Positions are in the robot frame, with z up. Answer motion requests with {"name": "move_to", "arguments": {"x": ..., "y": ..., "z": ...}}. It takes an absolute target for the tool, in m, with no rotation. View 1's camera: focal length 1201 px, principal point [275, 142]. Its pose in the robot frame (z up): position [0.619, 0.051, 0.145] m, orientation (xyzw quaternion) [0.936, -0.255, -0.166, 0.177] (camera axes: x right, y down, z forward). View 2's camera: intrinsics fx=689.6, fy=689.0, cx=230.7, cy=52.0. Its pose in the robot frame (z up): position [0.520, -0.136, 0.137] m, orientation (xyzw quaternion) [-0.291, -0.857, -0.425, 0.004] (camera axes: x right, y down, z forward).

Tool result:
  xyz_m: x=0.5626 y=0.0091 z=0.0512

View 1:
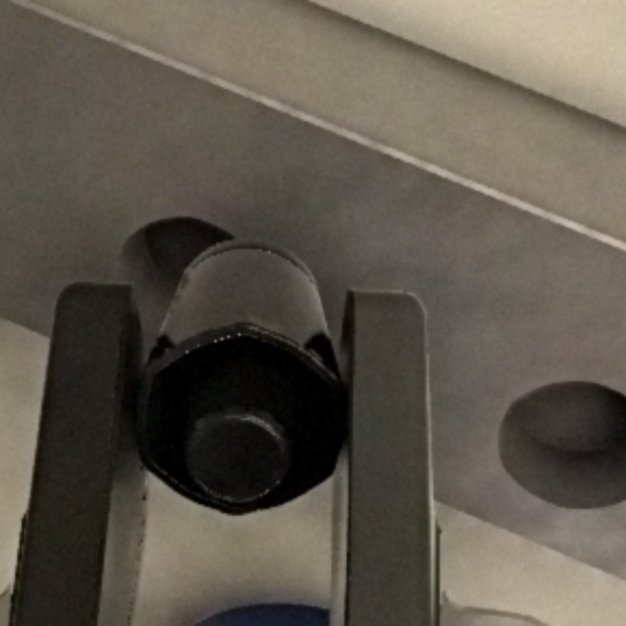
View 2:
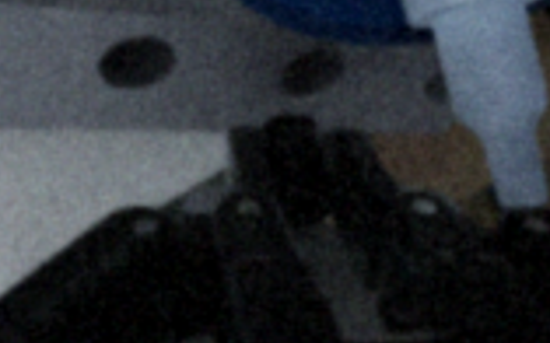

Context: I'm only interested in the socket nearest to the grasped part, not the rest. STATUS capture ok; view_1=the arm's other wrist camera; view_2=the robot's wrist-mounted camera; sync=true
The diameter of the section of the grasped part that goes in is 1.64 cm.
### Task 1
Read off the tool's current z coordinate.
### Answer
0.0512
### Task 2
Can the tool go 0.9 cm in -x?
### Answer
{"name": "move_to", "arguments": {"x": 0.5536, "y": 0.0091, "z": 0.0512}}
